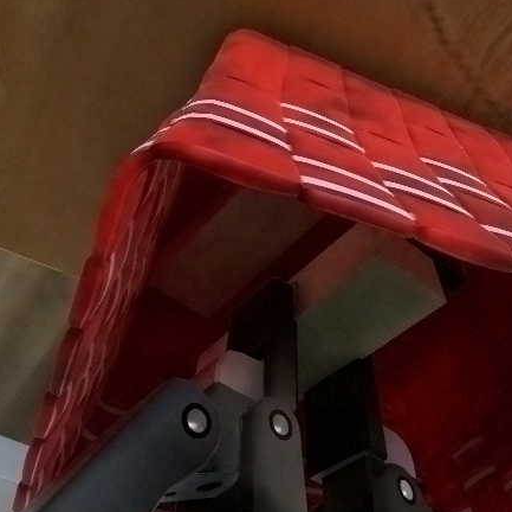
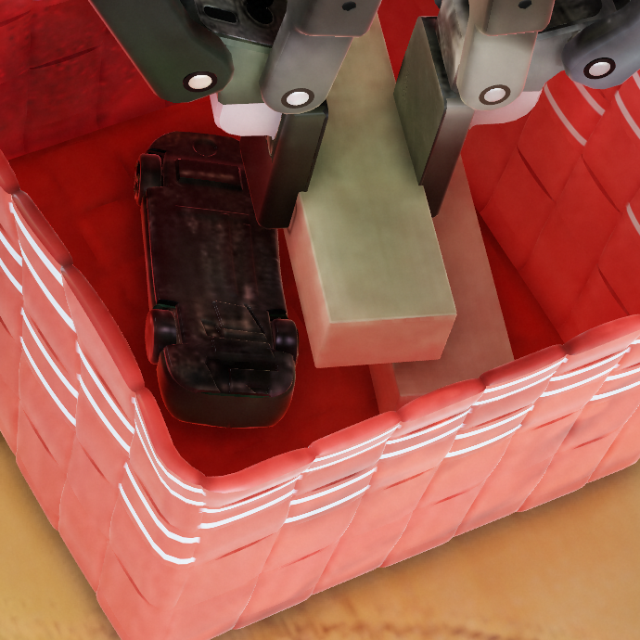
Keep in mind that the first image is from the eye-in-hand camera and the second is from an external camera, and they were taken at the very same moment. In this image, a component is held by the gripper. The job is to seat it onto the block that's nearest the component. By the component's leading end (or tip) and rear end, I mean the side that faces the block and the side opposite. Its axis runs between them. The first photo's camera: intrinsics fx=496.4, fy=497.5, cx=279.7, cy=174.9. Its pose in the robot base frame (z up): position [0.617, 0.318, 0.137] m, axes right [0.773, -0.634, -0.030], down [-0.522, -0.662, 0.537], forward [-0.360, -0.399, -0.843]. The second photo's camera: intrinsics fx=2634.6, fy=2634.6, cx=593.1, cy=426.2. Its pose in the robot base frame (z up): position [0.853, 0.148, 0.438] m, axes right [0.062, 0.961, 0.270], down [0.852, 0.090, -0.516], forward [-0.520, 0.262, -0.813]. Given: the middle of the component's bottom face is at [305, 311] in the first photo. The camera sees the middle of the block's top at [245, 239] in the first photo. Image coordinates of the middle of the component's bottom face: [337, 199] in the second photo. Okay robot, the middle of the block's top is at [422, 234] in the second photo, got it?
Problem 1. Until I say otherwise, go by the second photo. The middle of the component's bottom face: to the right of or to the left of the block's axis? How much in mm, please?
18 mm left

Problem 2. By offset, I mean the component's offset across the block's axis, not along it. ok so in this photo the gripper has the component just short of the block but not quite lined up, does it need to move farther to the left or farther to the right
farther to the right

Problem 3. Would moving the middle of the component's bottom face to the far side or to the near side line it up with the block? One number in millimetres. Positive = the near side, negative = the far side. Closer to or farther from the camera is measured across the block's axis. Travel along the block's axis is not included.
-13

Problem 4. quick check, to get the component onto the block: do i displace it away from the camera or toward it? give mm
away from the camera, 13 mm

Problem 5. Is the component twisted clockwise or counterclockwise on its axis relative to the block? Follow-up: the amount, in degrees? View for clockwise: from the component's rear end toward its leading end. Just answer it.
1° counterclockwise

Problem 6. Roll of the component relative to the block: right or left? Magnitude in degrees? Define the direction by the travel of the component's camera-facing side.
1° right

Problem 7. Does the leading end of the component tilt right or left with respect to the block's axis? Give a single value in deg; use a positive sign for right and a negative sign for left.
1
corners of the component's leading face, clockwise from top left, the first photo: [198, 355], [369, 211], [433, 258], [257, 386]
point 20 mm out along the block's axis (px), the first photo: [238, 285]
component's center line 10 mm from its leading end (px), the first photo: [306, 339]
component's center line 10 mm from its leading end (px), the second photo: [347, 167]
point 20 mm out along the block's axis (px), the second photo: [445, 175]
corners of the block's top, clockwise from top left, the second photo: [325, 87], [445, 85], [524, 389], [398, 397]
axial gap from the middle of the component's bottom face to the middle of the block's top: 18 mm
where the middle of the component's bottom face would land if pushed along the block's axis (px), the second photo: [319, 253]
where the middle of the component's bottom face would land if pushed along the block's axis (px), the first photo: [304, 268]
